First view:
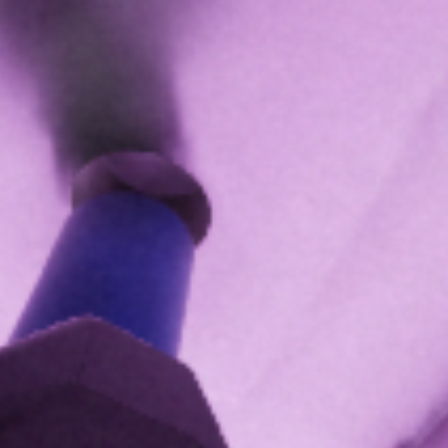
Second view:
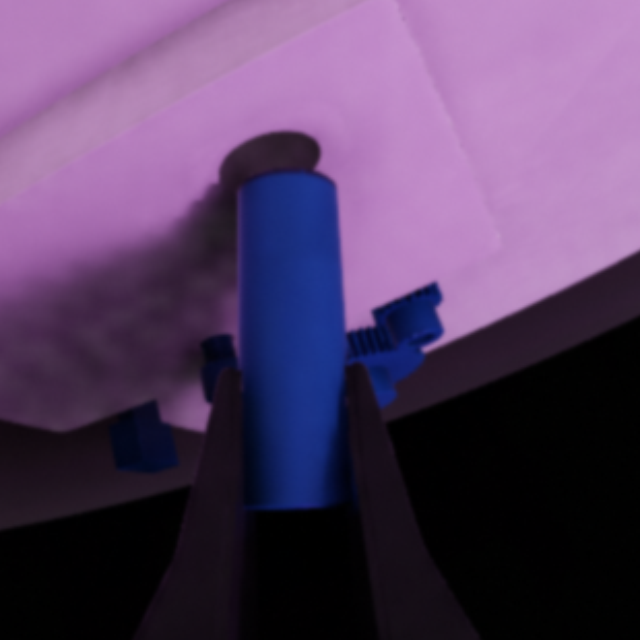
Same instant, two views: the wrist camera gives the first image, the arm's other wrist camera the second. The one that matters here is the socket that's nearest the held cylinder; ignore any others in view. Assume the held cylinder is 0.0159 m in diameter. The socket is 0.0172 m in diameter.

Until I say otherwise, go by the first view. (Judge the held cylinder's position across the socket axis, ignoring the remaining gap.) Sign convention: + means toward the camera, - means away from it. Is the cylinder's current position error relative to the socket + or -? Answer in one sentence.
The error is -.
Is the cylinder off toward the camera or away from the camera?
away from the camera
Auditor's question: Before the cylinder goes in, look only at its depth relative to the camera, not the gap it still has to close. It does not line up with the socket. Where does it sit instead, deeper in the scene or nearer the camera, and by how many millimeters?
Deeper in the scene, 1.6 mm
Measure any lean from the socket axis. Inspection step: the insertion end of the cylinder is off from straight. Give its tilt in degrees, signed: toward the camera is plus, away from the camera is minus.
-15°
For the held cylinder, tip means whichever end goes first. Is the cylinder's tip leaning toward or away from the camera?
It's leaning away from the camera.
